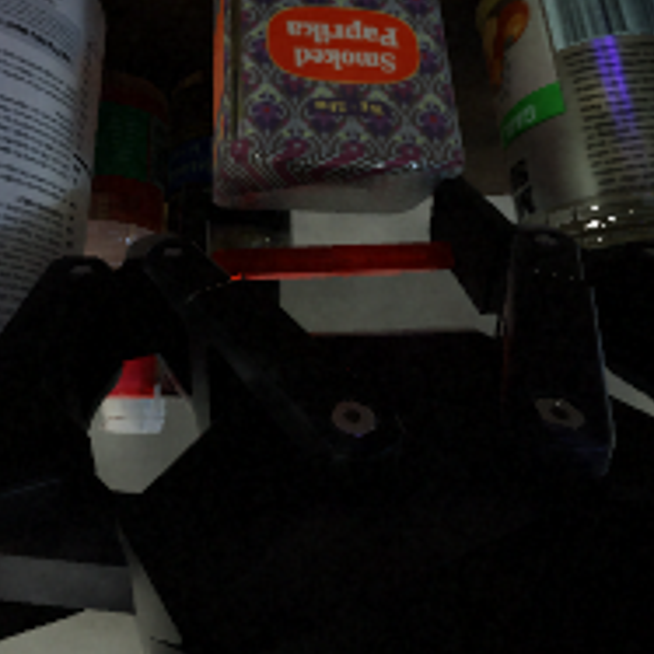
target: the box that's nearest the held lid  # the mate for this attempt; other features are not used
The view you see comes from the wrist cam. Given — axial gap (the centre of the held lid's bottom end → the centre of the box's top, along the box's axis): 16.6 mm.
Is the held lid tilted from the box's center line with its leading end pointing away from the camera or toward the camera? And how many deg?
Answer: Toward, 11 deg
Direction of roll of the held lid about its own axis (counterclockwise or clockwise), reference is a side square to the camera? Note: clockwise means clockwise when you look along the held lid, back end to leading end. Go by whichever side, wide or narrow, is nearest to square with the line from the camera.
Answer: Clockwise
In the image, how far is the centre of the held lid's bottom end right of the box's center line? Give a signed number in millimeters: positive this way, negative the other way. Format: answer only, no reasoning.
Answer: -4.1
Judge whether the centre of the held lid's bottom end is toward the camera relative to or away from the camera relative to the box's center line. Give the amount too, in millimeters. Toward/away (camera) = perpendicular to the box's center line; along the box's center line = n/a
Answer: Hard to tell from this view: probably between 1.0 mm toward and 11.0 mm away. I'd look again from closer, or from another side.
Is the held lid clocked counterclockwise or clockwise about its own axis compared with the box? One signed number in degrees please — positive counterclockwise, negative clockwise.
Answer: 0
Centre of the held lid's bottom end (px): (318, 251)
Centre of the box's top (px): (329, 186)
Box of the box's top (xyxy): [211, 149, 477, 215]
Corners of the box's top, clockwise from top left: (225, 149), (477, 159), (407, 215), (211, 208)
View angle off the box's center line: 69 deg
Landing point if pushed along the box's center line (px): (315, 197)
